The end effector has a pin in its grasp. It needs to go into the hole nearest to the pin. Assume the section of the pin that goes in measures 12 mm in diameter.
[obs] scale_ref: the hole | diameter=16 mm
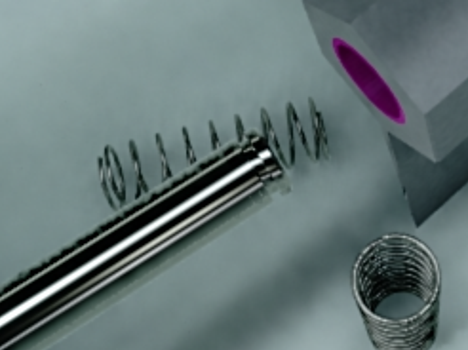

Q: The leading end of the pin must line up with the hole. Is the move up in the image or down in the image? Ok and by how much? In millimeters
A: 0 mm
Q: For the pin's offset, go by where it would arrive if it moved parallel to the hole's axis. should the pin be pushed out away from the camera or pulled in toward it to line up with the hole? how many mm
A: pushed out away from the camera, 3 mm
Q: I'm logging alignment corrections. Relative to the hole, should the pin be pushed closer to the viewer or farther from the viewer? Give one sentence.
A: It should be pushed farther from the viewer.
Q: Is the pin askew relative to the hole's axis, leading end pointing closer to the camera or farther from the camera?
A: Closer
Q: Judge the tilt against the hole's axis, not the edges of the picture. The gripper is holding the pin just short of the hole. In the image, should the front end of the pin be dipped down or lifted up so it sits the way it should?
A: up
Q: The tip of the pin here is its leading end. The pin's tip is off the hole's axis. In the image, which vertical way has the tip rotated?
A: Down
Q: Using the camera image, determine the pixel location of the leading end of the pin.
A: x=275, y=157
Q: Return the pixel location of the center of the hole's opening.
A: x=368, y=81
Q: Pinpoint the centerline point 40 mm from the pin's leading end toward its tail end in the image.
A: x=49, y=300
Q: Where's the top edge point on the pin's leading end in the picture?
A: x=255, y=125
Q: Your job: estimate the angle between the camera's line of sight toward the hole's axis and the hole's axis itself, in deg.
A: 77 degrees
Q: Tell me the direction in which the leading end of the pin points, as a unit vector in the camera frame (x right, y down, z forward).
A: [0.83, -0.52, 0.20]
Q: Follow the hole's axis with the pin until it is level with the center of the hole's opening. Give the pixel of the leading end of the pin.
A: x=370, y=77
